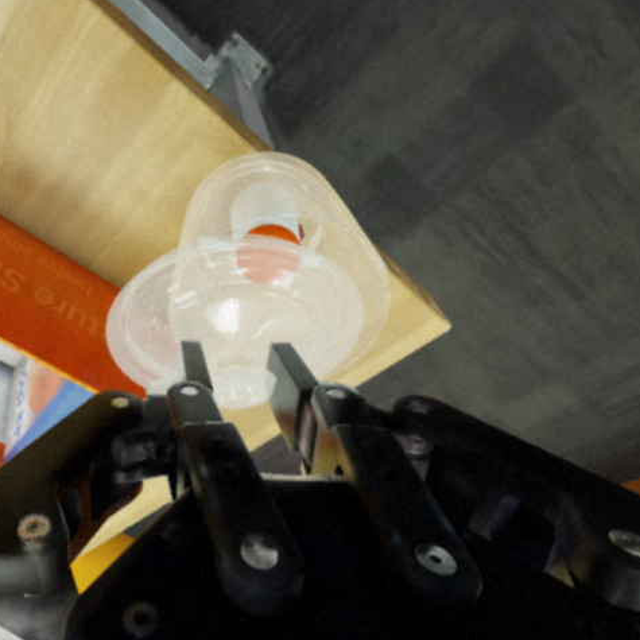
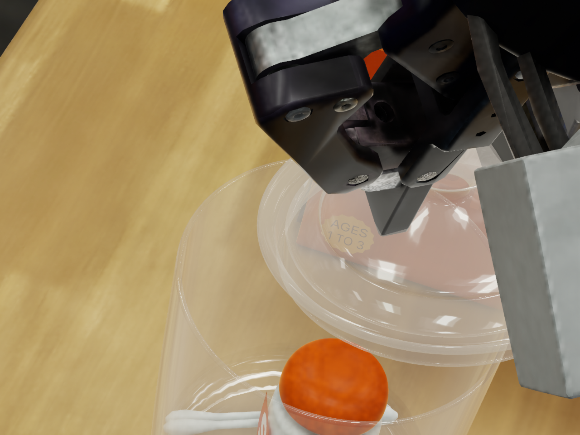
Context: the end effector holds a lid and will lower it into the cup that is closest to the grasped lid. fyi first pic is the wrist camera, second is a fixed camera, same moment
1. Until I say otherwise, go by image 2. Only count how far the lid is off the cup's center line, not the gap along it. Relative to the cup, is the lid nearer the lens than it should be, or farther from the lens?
Farther
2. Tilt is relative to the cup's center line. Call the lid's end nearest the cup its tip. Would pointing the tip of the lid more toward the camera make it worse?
Yes
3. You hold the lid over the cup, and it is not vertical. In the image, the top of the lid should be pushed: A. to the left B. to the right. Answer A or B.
B
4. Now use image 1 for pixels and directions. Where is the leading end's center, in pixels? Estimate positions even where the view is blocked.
[228, 318]
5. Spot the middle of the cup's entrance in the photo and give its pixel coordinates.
[275, 313]
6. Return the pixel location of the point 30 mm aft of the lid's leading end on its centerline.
[236, 382]
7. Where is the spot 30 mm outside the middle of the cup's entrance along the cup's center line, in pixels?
[284, 361]
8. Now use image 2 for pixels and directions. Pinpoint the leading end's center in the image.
[439, 256]
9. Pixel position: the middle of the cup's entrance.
[346, 284]
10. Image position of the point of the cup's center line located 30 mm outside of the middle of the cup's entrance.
[368, 209]
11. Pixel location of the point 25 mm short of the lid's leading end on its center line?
[445, 180]
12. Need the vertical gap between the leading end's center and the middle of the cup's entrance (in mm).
14.5 mm
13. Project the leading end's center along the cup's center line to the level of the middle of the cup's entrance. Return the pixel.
[426, 292]
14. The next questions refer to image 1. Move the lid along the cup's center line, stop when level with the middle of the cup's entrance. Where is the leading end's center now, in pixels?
[227, 297]
